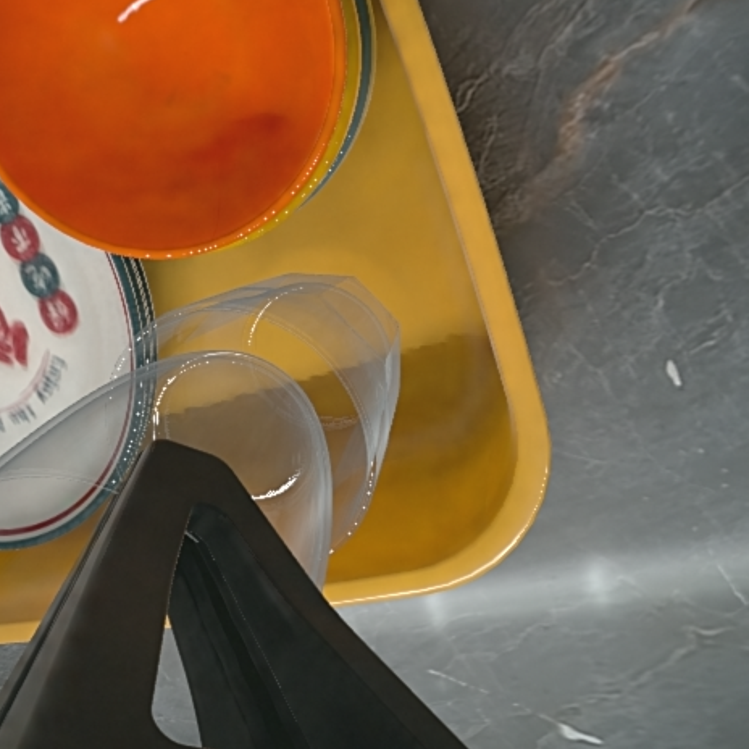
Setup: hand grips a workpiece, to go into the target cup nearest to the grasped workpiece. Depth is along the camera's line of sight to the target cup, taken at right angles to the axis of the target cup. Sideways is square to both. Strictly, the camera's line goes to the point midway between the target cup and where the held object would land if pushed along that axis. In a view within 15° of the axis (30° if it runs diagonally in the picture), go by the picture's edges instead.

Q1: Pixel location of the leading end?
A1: (236, 430)

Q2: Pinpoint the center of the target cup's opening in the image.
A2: (231, 444)

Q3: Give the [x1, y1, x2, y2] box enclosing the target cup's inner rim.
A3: [111, 310, 367, 568]

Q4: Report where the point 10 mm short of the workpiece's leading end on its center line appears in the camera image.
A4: (224, 449)

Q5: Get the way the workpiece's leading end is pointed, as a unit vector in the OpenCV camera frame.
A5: [0.31, -0.34, 0.89]

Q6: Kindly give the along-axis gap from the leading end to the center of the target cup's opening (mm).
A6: 10.9

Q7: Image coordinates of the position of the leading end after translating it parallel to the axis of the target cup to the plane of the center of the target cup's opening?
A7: (251, 415)

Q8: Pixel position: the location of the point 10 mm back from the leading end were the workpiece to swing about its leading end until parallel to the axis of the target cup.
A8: (220, 446)

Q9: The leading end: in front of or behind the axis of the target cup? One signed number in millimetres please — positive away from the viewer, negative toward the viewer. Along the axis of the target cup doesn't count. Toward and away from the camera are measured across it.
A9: -11.8

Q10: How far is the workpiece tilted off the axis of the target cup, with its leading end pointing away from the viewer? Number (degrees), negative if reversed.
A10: -0.2

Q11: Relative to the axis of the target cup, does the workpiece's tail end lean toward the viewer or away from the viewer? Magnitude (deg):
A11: 0.2° away

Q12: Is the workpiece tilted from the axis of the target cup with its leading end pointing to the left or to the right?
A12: left
